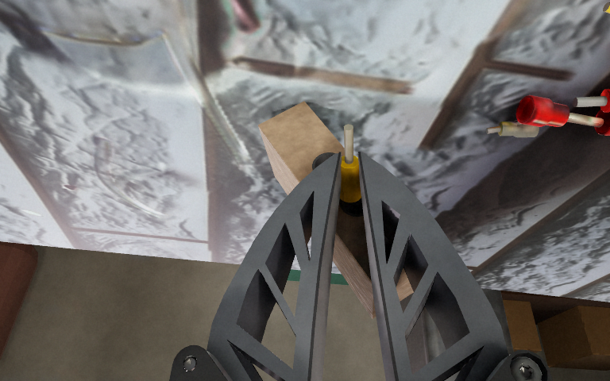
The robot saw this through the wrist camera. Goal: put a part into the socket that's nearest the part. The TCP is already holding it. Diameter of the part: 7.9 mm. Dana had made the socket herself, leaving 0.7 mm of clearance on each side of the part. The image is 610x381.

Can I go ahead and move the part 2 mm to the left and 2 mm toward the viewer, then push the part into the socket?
Not yet. That move goes the wrong way. Tilt the part's back end 9° toward the viewer, pivoting on its leading end. Shift the part 2 mm to the right and 2 mm toward the viewer. Then push it straight in.
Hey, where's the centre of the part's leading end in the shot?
[350, 193]
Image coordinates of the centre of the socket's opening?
[356, 201]
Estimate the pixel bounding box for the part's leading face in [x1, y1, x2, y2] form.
[338, 184, 363, 203]
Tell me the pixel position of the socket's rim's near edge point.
[357, 214]
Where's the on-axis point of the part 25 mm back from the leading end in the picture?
[347, 133]
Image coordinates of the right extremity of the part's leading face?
[363, 193]
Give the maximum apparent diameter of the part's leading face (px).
25 px
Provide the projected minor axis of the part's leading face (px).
19 px
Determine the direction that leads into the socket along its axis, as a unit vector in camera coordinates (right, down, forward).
[0.12, 0.53, 0.84]
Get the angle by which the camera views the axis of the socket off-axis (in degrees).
31°
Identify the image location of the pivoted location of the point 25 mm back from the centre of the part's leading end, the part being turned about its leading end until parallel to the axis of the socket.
[347, 144]
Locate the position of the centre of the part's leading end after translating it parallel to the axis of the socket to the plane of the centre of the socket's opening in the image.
[350, 197]
